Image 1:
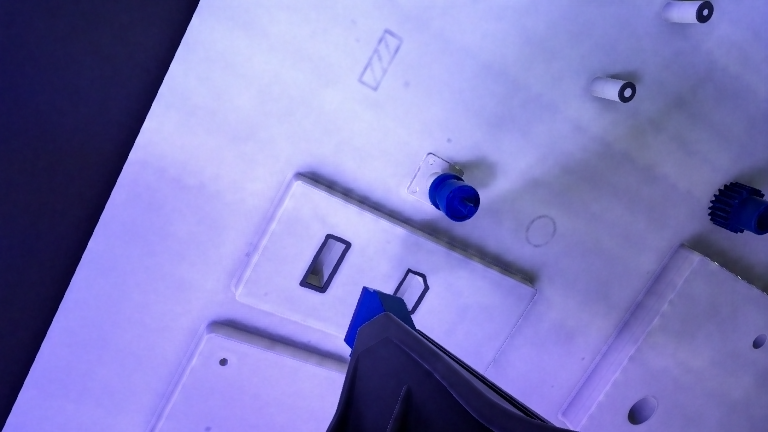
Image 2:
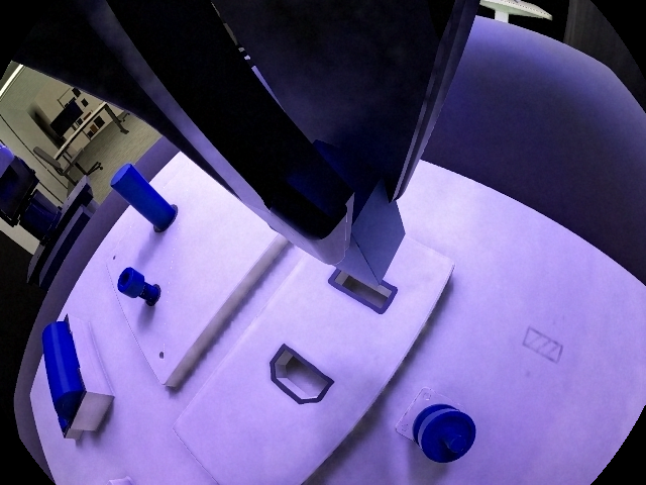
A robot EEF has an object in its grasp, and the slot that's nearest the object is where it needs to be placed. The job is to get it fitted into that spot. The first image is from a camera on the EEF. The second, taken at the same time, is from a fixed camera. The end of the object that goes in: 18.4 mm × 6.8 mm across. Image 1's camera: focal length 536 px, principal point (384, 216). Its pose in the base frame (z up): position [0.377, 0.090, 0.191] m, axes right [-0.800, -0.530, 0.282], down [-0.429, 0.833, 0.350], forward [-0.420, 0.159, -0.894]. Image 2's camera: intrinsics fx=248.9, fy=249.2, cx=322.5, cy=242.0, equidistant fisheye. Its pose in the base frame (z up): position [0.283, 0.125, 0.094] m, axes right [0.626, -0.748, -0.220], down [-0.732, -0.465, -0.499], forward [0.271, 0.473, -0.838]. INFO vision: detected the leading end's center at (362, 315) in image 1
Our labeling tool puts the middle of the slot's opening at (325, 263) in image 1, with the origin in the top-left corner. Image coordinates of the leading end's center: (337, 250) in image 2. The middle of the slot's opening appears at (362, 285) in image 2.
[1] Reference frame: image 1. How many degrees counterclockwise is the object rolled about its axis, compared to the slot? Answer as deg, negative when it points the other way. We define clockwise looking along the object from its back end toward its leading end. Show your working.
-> Across its leading end, its midline runs from (352, 343) to (372, 288)
Matched to the slot, that would run from (350, 342) to (374, 288)
So it's rolled about 5° counterclockwise
=> 5
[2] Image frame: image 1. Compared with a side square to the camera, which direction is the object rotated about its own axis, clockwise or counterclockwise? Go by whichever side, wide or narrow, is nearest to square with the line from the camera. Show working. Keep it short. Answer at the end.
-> Across its leading end, its midline runs from (352, 343) to (372, 288)
Square to the camera, that would run from (343, 338) to (381, 293)
So it's rolled about 23° counterclockwise
=> Counterclockwise
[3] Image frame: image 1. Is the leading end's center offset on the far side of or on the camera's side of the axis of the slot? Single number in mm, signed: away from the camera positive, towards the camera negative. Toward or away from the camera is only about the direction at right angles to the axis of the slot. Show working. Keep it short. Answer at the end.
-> Image 1: leading end at (362, 315), slot at (325, 263)
Image 2: leading end at (337, 250), slot at (362, 285)
Let g be the gap along the axis, d the offset away from image 1's camera, and s the offset to the right in image 1
s ≈ 4.0 mm
In image 1 it looks 19.5 mm out along the axis: 0.47 g + 0.88 d - 0.02 s = 19.5
In image 2 it looks -3.4 mm across the axis (right is positive): -1.0 d + 0.09 s = -3.4
Solving: g = 34.6 mm, d = 3.8 mm
=> 3.8
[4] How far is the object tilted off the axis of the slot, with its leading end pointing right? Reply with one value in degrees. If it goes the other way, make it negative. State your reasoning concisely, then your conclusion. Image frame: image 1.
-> Leading end at (362, 315)
10 mm back along its center line: (375, 327)
If it were straight, that would be at (370, 332)
The difference has a component of 7.0 px right
At about 3.37 px/mm, that's 7.0 / 3.37 = 2.1 mm
Its back end leans asin(2.1 / 10) = 12° that way, so its leading end points left
=> -12
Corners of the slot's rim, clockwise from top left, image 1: (329, 237), (347, 245), (322, 289), (304, 282)
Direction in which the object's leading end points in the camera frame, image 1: [-0.43, -0.17, 0.89]
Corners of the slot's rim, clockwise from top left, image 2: (345, 263), (392, 290), (380, 309), (333, 280)
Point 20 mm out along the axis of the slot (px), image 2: (356, 259)
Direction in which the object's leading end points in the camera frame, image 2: [0.08, 0.35, 0.94]
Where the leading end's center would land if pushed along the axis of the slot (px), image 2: (355, 299)
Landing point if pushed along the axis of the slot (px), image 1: (339, 267)
